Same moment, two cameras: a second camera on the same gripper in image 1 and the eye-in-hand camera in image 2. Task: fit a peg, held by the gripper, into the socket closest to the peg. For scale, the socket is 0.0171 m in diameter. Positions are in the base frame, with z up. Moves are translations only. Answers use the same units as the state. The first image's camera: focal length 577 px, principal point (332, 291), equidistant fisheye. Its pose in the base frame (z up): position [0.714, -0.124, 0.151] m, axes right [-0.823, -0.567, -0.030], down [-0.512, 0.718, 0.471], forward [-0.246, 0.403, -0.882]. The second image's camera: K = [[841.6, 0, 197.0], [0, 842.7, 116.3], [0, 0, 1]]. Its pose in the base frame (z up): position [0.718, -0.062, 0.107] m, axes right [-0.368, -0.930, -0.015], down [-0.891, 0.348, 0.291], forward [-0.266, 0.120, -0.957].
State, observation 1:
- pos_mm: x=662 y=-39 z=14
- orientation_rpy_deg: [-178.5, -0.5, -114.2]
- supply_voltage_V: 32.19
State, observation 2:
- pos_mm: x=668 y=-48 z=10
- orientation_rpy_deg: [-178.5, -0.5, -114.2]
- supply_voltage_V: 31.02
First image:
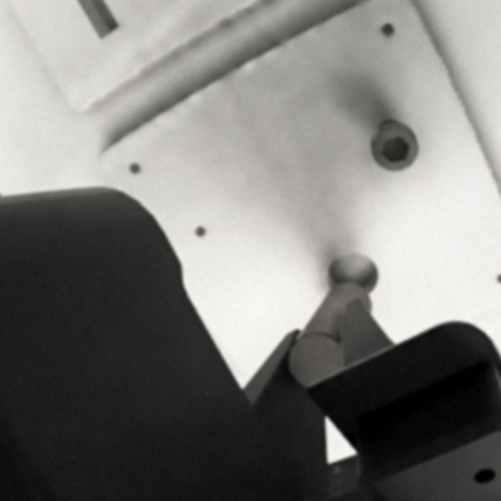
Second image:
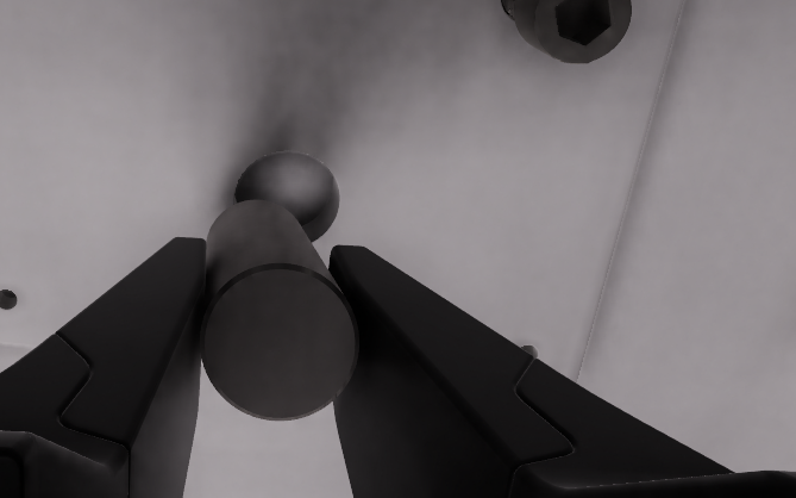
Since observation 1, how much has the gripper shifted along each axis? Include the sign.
x=6 y=-9 z=-4

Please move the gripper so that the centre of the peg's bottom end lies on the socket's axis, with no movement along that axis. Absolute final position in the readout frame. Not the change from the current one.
x=671 y=-55 z=10
